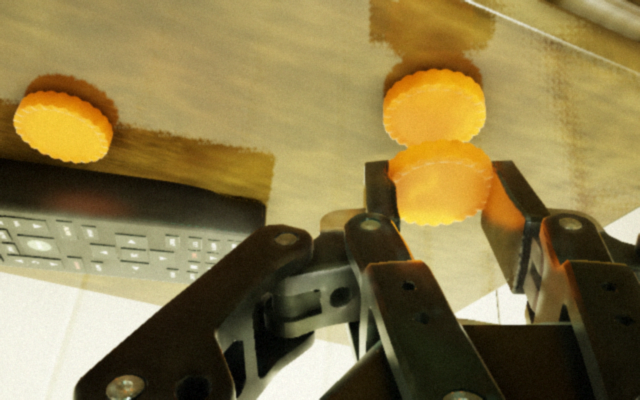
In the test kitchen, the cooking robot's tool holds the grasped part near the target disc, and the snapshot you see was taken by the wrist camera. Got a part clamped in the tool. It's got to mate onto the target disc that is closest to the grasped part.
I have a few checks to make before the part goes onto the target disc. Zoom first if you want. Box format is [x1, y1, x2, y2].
[300, 20, 490, 210]
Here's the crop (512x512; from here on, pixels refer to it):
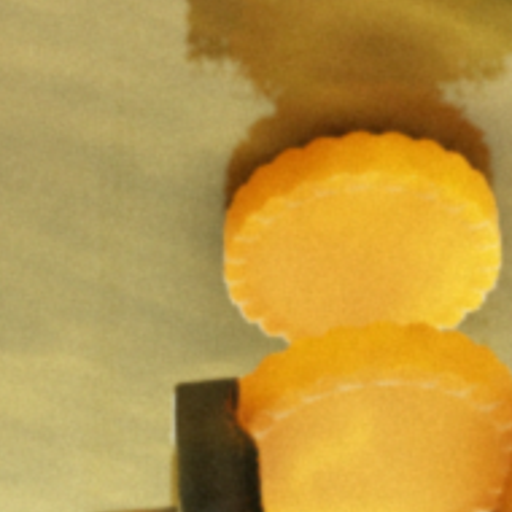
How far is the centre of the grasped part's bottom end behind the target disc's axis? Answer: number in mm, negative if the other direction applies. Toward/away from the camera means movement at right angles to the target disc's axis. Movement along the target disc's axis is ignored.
-1.8
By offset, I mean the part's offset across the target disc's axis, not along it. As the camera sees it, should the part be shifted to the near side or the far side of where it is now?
the far side
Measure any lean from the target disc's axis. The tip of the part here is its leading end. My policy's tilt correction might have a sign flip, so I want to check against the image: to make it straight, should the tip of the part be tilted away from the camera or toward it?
The tip should be tilted toward the camera.
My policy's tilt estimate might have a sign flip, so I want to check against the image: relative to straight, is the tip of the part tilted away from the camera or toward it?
The tip is tilted away from the camera.
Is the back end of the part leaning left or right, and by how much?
Right, 4°
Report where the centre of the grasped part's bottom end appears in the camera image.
(367, 420)
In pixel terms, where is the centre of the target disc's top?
(360, 271)
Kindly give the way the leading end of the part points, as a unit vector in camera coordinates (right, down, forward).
[0.01, -0.79, 0.61]
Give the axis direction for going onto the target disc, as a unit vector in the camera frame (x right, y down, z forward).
[0.07, -0.84, 0.54]
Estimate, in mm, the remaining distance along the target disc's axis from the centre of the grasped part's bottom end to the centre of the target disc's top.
22.7 mm
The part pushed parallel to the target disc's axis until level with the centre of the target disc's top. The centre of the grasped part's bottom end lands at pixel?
(360, 261)
